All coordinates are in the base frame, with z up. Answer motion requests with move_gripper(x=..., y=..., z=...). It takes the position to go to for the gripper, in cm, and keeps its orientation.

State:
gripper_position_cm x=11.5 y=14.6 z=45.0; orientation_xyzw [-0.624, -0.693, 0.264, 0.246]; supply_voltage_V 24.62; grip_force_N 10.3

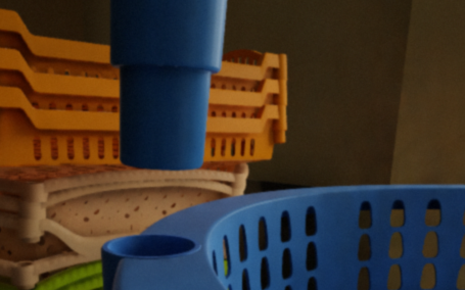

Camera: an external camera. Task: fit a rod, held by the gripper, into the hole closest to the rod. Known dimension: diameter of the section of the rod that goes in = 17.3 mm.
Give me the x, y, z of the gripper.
x=11.5 y=14.6 z=45.0
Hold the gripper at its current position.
move_gripper(x=11.5, y=14.6, z=45.0)
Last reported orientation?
[-0.624, -0.693, 0.264, 0.246]
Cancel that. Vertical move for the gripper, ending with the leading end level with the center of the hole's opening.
move_gripper(x=11.5, y=14.6, z=43.2)
